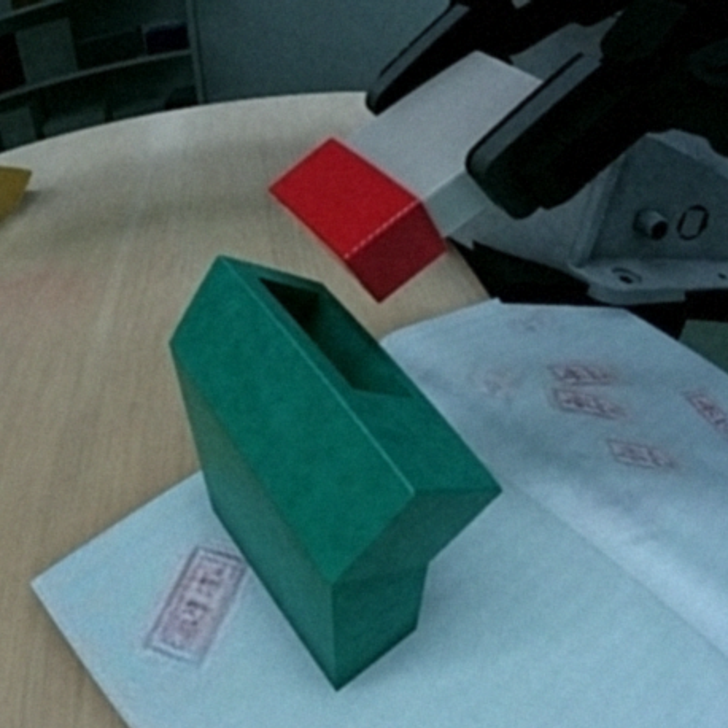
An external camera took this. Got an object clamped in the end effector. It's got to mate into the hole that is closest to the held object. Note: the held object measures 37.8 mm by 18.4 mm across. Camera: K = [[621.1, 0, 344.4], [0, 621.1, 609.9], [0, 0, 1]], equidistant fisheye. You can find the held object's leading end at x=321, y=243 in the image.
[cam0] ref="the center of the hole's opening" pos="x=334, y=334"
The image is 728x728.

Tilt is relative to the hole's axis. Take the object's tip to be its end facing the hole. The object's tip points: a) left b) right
a
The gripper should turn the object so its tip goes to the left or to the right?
So the tip goes to the right.
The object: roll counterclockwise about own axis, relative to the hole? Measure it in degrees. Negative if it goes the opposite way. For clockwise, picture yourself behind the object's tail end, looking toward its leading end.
-4.8
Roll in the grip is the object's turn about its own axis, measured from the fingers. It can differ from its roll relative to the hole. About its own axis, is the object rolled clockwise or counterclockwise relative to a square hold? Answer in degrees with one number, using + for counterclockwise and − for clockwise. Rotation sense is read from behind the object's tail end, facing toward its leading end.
0.3
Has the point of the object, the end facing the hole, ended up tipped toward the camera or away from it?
Toward the camera
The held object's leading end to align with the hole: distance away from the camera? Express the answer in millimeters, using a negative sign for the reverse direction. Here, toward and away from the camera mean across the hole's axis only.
-8
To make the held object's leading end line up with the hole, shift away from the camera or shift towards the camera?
Towards
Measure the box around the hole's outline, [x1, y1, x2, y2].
[256, 276, 415, 399]
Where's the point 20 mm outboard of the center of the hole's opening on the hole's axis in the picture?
x=385, y=267
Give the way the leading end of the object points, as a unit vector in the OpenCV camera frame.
[-0.75, 0.58, 0.31]
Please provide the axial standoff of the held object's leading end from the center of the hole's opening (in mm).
15 mm
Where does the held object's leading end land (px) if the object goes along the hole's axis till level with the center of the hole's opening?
x=287, y=292
